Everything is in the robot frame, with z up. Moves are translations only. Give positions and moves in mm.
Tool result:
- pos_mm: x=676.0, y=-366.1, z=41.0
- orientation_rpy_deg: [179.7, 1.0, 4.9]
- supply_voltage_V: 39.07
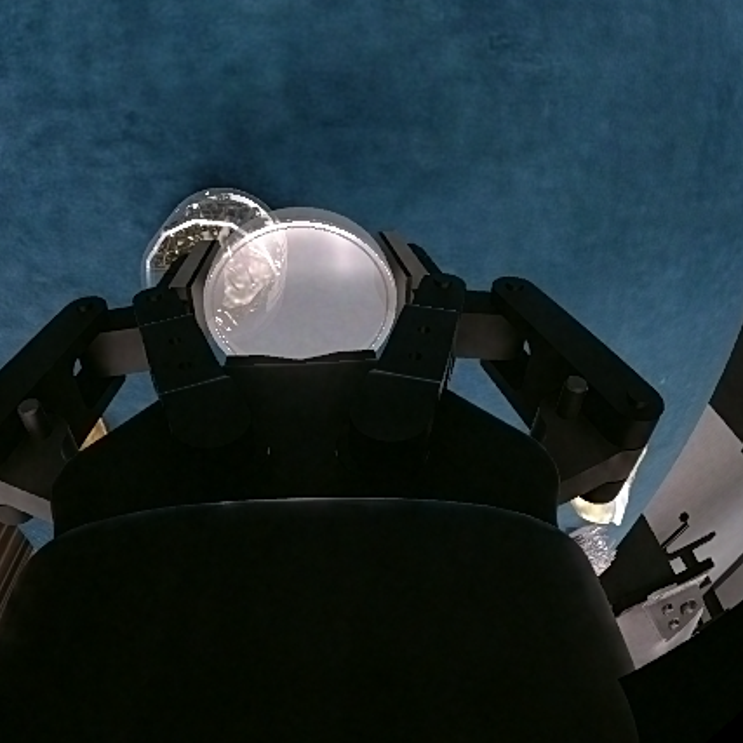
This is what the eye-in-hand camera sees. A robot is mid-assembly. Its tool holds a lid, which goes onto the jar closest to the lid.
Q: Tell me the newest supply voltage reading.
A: 39.07 V

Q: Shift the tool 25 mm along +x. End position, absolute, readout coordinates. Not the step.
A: x=701.0, y=-366.1, z=41.0

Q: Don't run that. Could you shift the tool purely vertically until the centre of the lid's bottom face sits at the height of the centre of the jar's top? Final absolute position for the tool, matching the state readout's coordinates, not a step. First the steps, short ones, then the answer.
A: Now at x=676.0, y=-366.1, z=41.0
Move by x=0.0, y=0.0, z=-23.4
x: 676.0 + 0.0 = 676.0
y: -366.1 + 0.0 = -366.1
z: 41.0 - 23.4 = 17.6
Answer: x=676.0, y=-366.1, z=17.6
